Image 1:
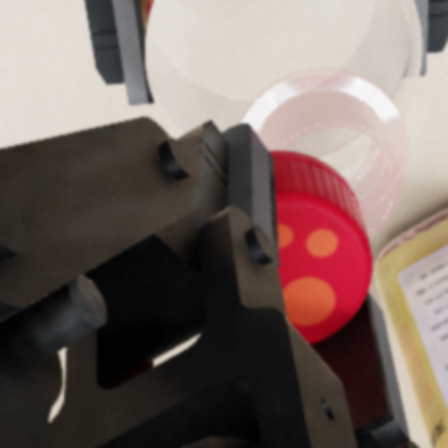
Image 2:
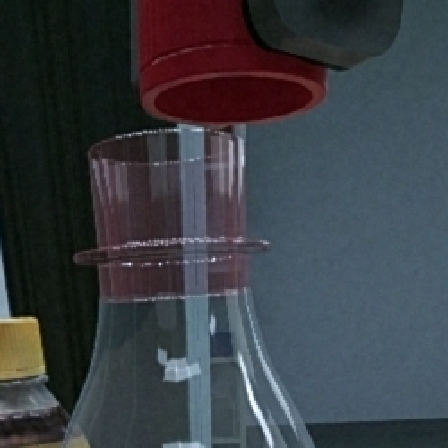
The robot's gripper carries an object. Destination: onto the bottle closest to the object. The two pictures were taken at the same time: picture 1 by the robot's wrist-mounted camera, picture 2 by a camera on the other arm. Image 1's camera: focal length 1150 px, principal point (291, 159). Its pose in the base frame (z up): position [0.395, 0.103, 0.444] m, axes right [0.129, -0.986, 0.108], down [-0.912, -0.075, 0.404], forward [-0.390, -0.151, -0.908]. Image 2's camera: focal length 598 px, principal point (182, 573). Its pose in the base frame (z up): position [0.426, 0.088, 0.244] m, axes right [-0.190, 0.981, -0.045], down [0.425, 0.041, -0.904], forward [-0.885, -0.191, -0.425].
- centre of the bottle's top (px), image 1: (333, 187)
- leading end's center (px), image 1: (276, 229)
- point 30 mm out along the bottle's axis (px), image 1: (361, 272)
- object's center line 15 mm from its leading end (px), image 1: (282, 273)
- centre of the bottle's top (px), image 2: (166, 147)
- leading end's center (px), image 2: (232, 102)
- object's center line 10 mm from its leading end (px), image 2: (233, 20)
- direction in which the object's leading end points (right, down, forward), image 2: [0.02, 0.91, 0.42]
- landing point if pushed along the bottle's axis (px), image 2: (232, 148)
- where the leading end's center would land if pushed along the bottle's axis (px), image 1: (272, 212)
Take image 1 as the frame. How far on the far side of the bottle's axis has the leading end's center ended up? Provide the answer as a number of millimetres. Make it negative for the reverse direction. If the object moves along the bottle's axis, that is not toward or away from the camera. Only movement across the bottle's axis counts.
2
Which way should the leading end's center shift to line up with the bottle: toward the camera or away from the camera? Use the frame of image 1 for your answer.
toward
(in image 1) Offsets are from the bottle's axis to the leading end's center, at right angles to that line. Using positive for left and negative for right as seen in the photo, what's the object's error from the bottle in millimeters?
+11 mm
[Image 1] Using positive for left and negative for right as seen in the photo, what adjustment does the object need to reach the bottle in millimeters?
-11 mm
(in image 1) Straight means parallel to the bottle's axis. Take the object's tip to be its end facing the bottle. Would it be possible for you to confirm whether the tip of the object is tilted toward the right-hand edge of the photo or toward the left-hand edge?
It is tilted toward the right-hand edge.
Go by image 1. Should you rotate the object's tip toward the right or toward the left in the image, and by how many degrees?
Toward the left, 2°
